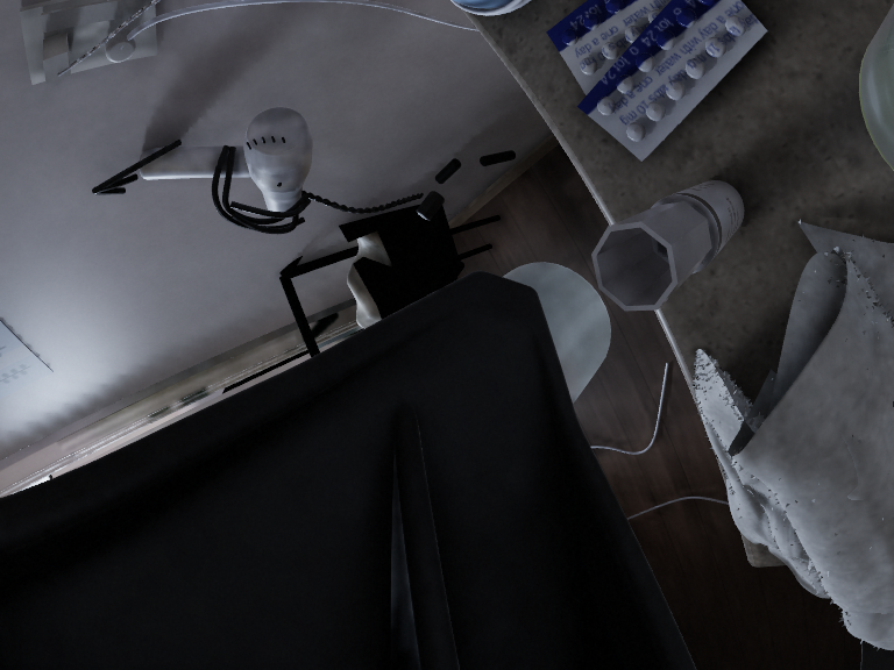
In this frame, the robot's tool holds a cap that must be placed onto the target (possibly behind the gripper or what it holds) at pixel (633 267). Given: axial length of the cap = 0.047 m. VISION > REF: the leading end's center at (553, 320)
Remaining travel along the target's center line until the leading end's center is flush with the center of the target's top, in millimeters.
23 mm
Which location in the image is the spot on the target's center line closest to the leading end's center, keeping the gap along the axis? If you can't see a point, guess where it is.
(593, 294)
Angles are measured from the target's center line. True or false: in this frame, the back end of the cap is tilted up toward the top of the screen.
False
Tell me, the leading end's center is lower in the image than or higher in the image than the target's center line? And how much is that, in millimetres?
lower, 10 mm
